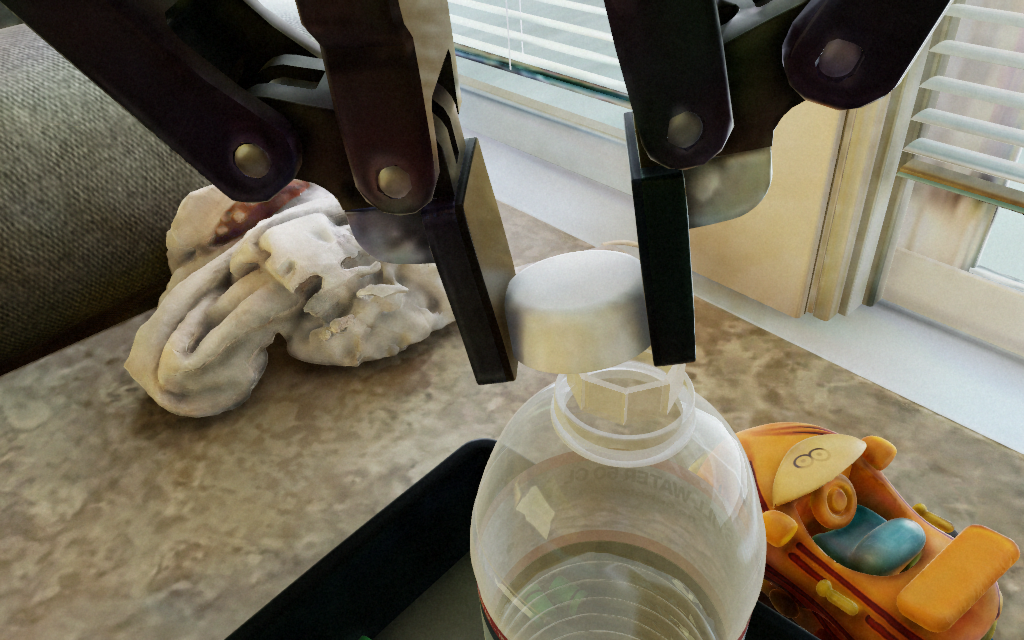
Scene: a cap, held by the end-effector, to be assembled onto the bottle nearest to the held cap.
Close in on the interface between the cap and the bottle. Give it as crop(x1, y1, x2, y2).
crop(370, 150, 770, 550)
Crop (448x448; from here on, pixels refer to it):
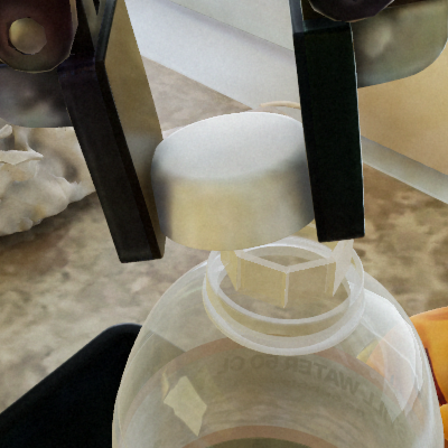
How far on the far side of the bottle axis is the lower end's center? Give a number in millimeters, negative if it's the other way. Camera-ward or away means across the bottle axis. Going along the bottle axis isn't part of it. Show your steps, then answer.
Lower end at [239, 205], bottle at [287, 227]
Gap along the axis ≈ 5.9 mm
Pushed straight on, it lands at [239, 233]
Its miss has a component of 8.4 px closer to the camera
Scale that way ≈ 3.98 px/mm
Offset = 8.4 / 3.98 = 2.1 mm
Answer: -2.1
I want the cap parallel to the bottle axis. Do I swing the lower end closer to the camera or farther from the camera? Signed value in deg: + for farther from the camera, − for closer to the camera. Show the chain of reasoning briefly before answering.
If it were straight, the cap would be seen about 51° from end-on
It's seen about 61° from end-on
Its rear end leans 61 - 51 = 10° farther from the camera, so its lower end points closer to the camera
Answer: +10
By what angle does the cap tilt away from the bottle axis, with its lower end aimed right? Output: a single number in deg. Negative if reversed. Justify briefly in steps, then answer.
Lower end at [239, 205]
10 mm back along its center line: [230, 149]
If it were straight, that would be at [240, 154]
The difference has a component of 11.1 px left
At about 6.6 px/mm, that's 11.1 / 6.6 = 1.7 mm
Its rear end leans asin(1.7 / 10) = 10° that way, so its lower end points right
Answer: +10
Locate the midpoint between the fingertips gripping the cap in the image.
[241, 209]
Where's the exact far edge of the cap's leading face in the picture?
[245, 167]
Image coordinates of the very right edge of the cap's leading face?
[325, 196]
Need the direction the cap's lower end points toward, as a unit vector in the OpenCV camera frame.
[0.19, 0.87, 0.45]
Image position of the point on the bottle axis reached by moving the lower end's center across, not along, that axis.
[288, 199]
